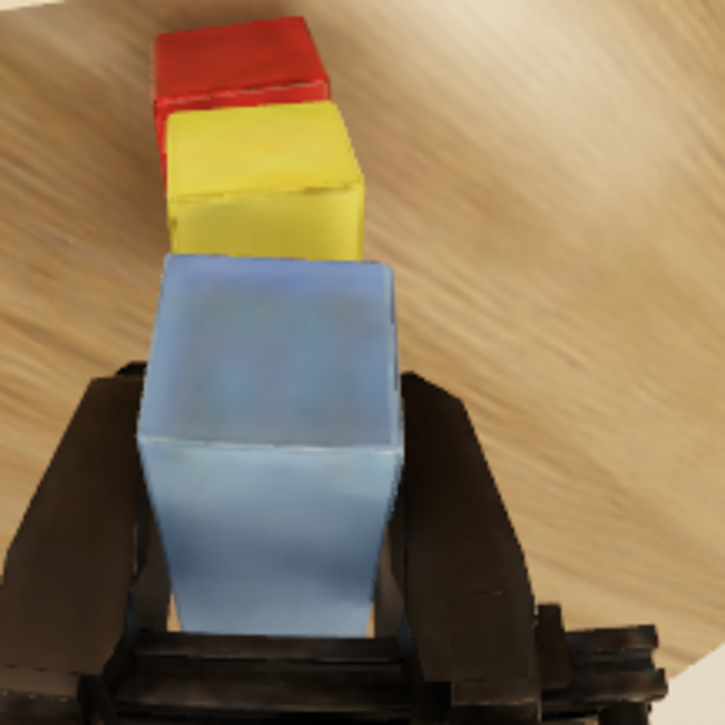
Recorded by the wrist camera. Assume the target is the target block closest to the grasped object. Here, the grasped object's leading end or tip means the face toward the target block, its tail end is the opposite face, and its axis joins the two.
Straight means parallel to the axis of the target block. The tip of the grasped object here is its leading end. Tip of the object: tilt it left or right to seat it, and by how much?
Left by 11°
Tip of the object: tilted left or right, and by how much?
Right by 11°
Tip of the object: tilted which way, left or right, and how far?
11° to the right
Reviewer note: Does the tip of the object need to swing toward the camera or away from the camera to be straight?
The tip needs to swing 10° away from the camera.
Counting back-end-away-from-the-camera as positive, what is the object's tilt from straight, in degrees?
10 degrees
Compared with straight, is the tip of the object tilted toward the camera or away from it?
The tip is tilted 10° toward the camera.
